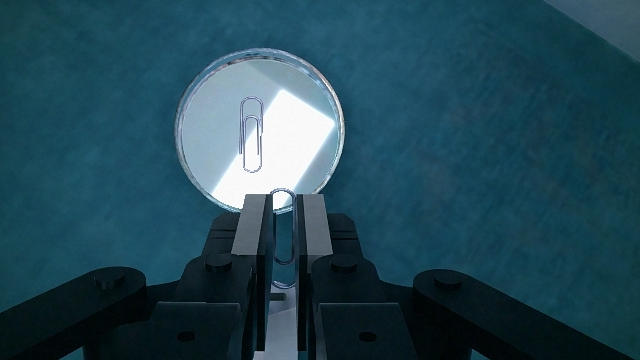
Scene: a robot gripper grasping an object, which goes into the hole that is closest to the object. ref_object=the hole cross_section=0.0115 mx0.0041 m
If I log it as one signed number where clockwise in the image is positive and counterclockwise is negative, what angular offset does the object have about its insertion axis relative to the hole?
7°

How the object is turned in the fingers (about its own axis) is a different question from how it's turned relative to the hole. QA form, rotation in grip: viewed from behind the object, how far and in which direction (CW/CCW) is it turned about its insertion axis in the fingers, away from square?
6° CW

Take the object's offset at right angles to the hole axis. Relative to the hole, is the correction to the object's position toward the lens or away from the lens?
Toward the lens

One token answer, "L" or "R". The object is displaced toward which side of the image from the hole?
R
